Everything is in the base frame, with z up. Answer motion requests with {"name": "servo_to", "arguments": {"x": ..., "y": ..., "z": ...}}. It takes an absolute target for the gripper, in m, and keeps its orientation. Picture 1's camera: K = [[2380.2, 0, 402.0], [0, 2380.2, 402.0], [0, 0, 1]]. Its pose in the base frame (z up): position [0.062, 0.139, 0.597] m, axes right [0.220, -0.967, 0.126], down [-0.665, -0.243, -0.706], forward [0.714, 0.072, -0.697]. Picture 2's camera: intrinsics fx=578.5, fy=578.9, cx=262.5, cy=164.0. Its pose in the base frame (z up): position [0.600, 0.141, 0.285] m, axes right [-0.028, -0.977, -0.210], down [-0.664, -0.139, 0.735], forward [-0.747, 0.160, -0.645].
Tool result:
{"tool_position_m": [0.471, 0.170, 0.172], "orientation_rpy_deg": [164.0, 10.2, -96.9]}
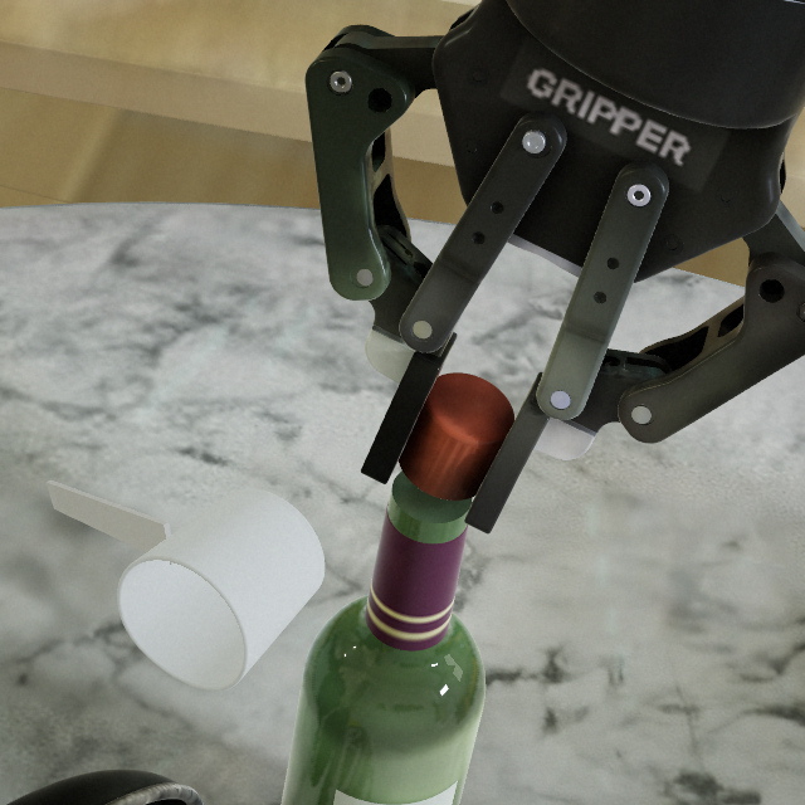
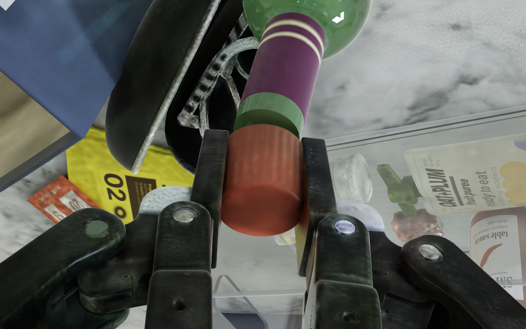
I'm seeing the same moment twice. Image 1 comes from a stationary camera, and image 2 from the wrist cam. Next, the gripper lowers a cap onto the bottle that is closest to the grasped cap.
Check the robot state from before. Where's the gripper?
[0.471, 0.170, 0.172]

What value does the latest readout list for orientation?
[164.0, 10.2, -96.9]

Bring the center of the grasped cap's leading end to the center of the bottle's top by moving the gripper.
{"name": "servo_to", "arguments": {"x": 0.469, "y": 0.171, "z": 0.163}}

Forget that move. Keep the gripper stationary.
{"name": "servo_to", "arguments": {"x": 0.471, "y": 0.170, "z": 0.172}}
